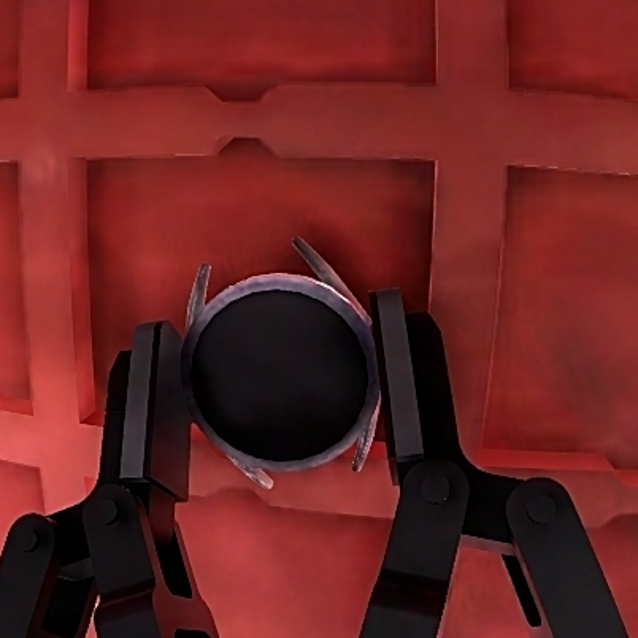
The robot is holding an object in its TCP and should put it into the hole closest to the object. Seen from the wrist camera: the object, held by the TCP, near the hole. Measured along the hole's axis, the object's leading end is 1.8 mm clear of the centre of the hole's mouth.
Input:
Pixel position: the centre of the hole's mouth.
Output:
[237, 306]
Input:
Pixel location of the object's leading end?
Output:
[284, 367]
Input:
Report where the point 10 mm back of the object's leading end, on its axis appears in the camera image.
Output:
[278, 378]
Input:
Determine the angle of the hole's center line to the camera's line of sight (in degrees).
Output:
19°
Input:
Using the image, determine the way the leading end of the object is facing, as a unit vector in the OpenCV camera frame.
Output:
[0.20, -0.14, 0.97]
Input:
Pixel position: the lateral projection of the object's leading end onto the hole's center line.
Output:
[235, 308]
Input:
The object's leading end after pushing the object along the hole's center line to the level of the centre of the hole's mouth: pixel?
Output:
[285, 364]
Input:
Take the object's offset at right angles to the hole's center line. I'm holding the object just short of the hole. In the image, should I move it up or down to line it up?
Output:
up
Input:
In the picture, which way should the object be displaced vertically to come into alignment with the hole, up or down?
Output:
Up
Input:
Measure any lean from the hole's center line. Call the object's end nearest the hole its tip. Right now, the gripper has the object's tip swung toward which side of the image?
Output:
Left
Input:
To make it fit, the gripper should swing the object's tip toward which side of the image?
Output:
Right
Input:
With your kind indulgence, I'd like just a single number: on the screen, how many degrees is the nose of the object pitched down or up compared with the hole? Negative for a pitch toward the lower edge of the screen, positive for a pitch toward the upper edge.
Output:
-3°
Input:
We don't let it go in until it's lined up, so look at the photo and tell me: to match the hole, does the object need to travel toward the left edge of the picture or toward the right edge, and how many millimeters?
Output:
Toward the left edge, 11.9 mm
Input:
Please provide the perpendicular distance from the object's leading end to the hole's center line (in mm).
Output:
18.1 mm
